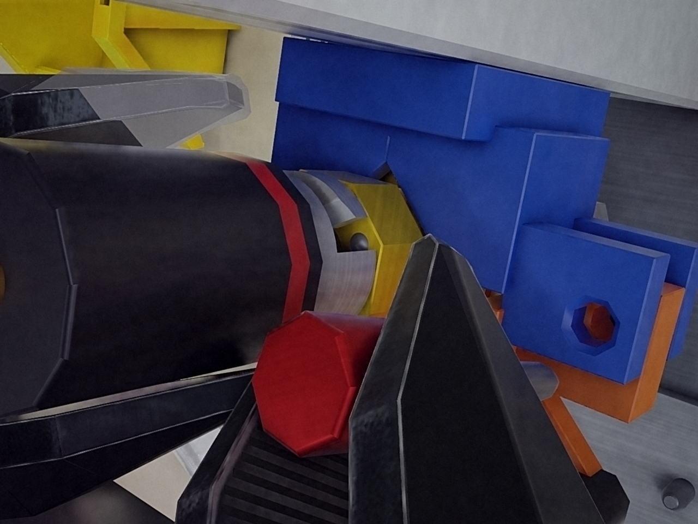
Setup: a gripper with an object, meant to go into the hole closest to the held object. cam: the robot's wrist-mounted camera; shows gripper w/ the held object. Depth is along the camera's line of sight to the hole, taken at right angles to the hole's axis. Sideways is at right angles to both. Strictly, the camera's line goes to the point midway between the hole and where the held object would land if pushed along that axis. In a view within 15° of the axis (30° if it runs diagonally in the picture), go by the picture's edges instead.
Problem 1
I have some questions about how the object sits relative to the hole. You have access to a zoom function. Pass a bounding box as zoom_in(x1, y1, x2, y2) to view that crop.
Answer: zoom_in(418, 230, 698, 510)
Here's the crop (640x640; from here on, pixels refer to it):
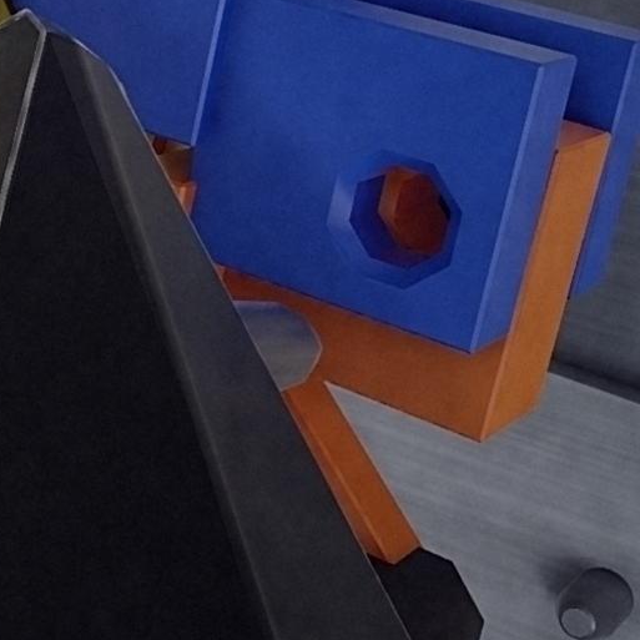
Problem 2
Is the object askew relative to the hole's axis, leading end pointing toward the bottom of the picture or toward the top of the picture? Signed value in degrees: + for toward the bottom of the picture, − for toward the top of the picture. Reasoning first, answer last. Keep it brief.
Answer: Leading end at (306, 347)
10 mm back along its center line: (241, 347)
If it were straight, that would be at (245, 375)
The difference has a component of 26.9 px toward the top of the picture
At about 14.76 px/mm, that's 26.9 / 14.76 = 1.8 mm
Its rear end leans asin(1.8 / 10) = 10° that way, so its leading end points toward the bottom of the picture
Answer: 10
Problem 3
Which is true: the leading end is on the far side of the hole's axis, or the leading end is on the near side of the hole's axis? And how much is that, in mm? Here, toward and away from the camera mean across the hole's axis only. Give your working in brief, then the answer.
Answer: Leading end at (306, 347), hole at (393, 219)
Gap along the axis ≈ 6.1 mm
Pushed straight in, it lands at (340, 332)
Its miss has a component of 95.5 px to the far side
Scale that way ≈ 12.35 px/mm
Offset = 95.5 / 12.35 = 7.7 mm
Answer: far side, 7.7 mm
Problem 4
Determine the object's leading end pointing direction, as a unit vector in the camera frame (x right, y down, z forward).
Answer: [0.63, 0.11, 0.77]
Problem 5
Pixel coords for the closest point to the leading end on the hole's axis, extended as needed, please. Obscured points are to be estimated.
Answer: (360, 230)
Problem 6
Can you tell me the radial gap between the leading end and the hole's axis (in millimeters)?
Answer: 9.9 mm
